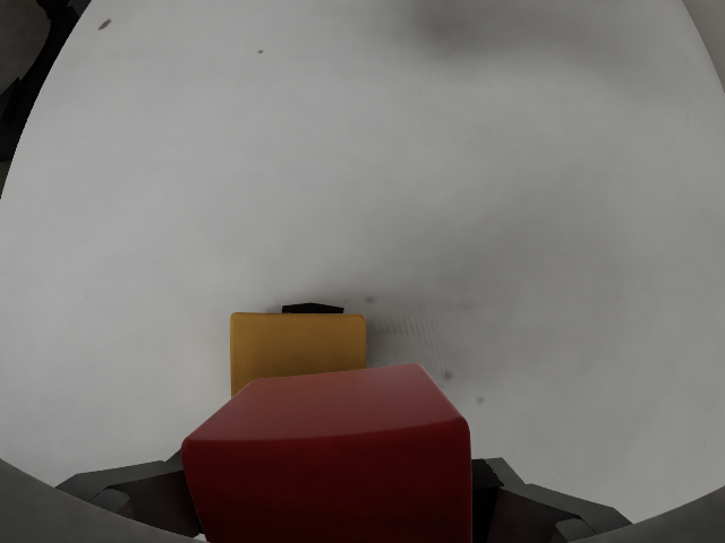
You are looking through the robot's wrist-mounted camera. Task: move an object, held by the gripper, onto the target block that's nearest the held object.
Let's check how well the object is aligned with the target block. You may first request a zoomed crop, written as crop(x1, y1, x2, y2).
crop(140, 163, 520, 543)
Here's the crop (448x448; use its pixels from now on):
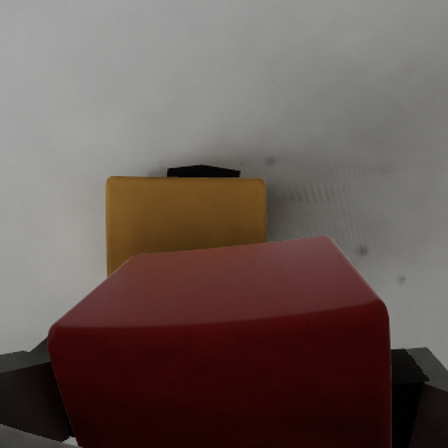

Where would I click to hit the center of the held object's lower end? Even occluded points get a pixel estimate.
(242, 338)

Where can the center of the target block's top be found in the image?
(186, 258)

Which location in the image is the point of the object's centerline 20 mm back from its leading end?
(238, 379)

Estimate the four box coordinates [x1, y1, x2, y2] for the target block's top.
[105, 175, 267, 334]

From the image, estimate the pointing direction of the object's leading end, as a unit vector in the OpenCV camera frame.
[-0.01, 0.04, 1.00]

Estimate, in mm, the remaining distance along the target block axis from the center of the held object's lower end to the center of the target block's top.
Unclear when looking along the axis: about 18 to 32 mm. A look from the side would settle it.

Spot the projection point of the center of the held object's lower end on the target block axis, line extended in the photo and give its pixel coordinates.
(188, 276)

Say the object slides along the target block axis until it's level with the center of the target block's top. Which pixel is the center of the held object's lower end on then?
(230, 309)

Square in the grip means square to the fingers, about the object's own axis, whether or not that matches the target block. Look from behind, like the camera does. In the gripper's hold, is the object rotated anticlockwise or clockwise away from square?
It's rotated anticlockwise by 10 degrees.

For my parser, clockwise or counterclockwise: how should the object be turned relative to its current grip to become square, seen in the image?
clockwise

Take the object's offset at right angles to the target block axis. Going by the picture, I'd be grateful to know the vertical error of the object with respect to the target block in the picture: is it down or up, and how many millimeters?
Down, 16 mm

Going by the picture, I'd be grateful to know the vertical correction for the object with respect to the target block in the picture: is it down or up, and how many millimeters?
Up, 16 mm

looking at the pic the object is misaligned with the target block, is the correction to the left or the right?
to the left

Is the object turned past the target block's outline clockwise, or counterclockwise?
counterclockwise

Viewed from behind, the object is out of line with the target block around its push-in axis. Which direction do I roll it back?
Clockwise

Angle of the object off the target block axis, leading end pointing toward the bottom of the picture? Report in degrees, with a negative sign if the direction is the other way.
-5

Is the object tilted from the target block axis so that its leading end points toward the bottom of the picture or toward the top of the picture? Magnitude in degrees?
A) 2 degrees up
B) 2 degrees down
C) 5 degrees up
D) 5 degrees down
C

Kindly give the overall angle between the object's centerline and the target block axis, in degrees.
11
